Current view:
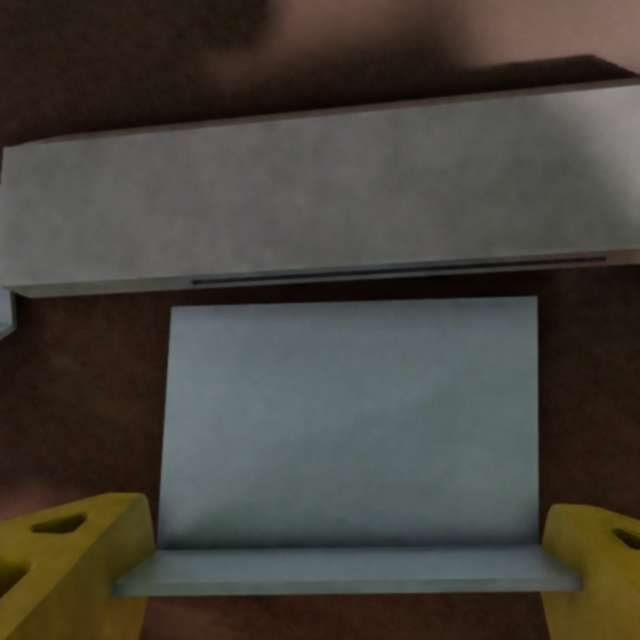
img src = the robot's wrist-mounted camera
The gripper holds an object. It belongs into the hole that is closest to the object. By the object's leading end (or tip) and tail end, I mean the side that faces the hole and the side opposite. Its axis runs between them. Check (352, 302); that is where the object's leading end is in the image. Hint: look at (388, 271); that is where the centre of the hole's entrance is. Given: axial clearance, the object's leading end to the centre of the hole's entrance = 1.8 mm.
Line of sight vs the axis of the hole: 75°
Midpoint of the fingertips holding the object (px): (345, 529)
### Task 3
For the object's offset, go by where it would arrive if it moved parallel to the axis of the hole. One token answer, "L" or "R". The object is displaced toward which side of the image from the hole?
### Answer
L
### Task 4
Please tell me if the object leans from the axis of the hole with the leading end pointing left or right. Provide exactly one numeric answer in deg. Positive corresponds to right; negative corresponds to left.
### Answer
0
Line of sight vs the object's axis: 81°
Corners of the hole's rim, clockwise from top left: (186, 280), (610, 256), (606, 261), (192, 284)
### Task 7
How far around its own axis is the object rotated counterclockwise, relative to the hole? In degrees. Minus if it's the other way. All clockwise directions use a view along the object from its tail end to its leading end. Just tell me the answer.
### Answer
-8
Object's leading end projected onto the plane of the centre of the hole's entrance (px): (352, 290)
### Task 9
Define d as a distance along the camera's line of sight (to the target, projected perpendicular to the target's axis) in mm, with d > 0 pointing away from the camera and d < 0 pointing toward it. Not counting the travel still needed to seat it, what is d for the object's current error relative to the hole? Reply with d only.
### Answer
10.8
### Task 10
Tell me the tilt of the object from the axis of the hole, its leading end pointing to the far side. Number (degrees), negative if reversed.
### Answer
-4
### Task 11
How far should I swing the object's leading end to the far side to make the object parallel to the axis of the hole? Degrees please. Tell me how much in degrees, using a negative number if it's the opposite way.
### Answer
+4
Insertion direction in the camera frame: [-0.01, -0.98, 0.19]
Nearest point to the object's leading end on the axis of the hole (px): (388, 284)
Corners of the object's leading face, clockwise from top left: (171, 306), (537, 296), (534, 297), (173, 308)
